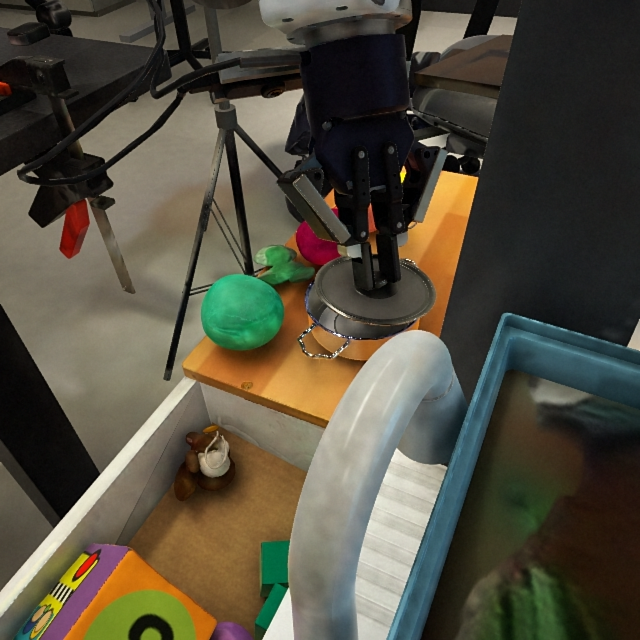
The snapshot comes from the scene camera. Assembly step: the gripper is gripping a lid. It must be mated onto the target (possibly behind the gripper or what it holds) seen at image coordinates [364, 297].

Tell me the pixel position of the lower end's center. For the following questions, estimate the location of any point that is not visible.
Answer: (374, 288)
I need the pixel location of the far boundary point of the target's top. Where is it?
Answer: (365, 261)
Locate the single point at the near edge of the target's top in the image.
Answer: (362, 340)
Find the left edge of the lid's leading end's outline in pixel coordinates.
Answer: (314, 282)
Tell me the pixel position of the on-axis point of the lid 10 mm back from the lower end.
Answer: (376, 278)
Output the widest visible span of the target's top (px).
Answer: 120 px
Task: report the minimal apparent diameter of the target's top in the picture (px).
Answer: 78 px
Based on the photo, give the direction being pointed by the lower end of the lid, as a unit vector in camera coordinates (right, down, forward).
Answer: [-0.06, 0.78, 0.63]
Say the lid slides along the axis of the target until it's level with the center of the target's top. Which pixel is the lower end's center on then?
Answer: (374, 299)
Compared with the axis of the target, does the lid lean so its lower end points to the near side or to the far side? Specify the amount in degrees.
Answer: near side, 5 degrees
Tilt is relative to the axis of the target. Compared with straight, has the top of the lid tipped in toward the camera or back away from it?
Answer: It has tipped 5 degrees back away from the camera.
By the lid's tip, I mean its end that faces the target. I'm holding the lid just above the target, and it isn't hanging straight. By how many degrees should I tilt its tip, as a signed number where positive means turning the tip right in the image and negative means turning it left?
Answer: 5°
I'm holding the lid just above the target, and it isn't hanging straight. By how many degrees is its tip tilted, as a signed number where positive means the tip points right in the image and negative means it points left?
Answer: -5°
